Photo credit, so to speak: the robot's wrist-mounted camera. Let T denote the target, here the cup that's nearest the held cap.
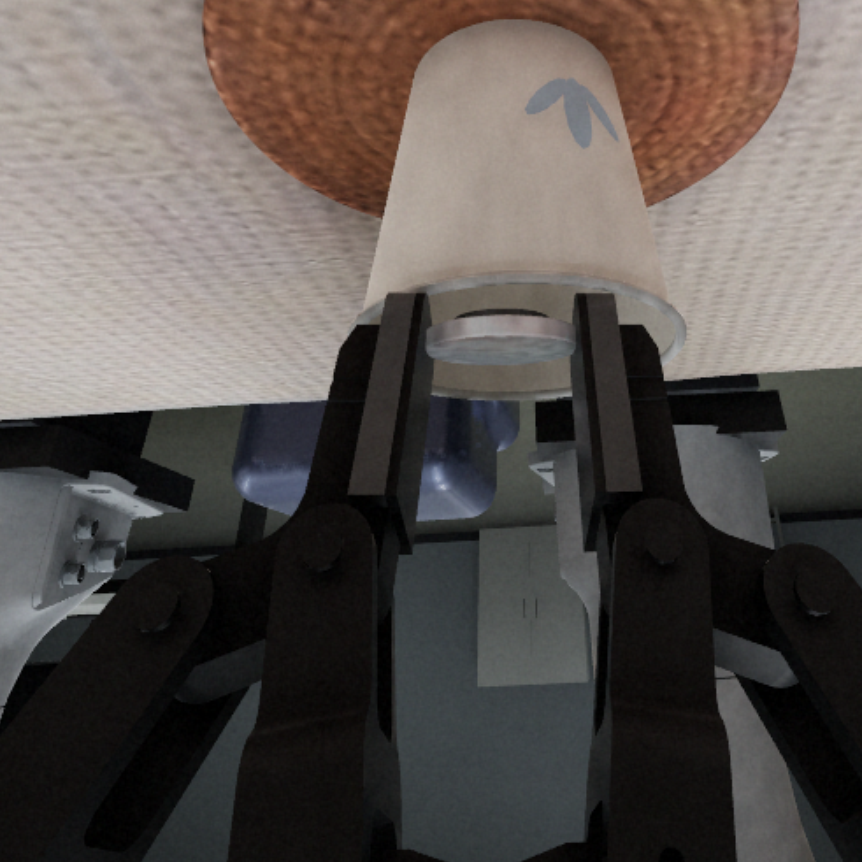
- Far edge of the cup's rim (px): (518, 399)
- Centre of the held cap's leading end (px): (501, 319)
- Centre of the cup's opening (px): (519, 353)
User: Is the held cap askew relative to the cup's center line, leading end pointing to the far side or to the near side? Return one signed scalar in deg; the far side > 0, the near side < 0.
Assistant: -9
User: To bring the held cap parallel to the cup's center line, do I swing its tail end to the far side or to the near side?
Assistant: Near side
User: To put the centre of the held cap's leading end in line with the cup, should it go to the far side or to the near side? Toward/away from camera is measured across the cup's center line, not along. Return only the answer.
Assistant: Far side
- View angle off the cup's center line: 70°
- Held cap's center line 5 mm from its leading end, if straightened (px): (501, 345)
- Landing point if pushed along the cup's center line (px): (501, 307)
